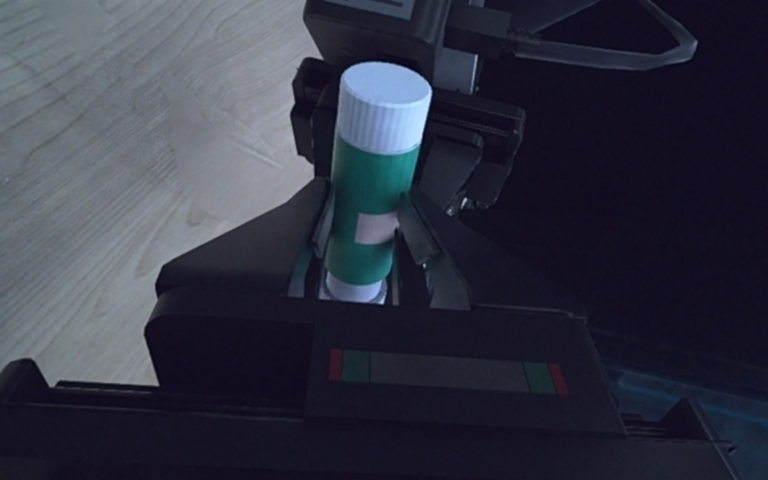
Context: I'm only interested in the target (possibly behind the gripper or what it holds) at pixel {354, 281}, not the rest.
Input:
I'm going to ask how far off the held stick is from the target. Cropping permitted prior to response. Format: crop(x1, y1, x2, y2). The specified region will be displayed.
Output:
crop(220, 120, 460, 360)
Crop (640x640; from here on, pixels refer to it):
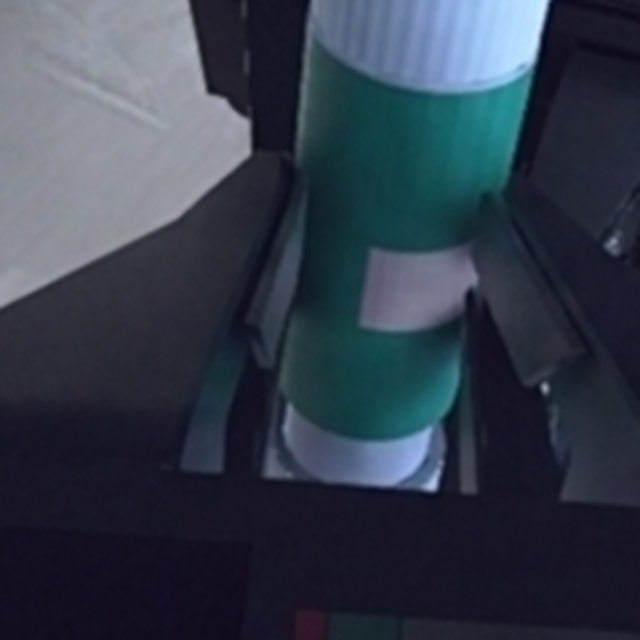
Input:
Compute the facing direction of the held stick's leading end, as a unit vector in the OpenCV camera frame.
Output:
[-0.15, 0.71, 0.69]
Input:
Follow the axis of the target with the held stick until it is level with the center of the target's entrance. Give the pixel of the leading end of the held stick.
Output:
[356, 441]
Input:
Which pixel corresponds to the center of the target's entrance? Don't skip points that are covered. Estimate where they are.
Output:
[359, 431]
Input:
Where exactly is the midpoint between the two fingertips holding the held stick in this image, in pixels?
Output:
[387, 220]
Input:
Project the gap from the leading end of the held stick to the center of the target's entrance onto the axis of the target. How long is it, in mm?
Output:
2 mm
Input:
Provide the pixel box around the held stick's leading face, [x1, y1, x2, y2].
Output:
[286, 380, 426, 489]
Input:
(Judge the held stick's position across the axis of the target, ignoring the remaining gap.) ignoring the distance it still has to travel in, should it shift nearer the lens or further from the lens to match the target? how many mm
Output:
further from the lens, 2 mm
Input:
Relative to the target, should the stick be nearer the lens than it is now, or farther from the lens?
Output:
Farther
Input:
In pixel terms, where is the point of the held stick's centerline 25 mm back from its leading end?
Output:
[378, 305]
